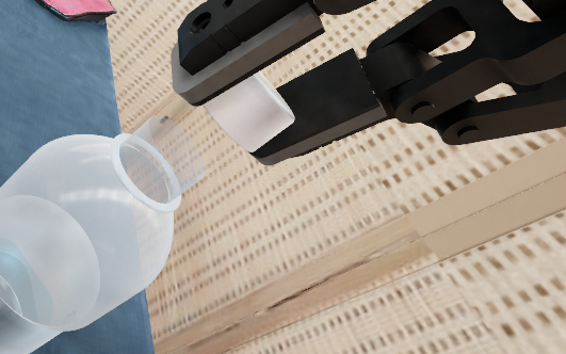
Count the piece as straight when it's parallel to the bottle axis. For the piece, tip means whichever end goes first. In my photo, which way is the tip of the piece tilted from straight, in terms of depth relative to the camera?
Toward the camera

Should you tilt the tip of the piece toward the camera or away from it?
away
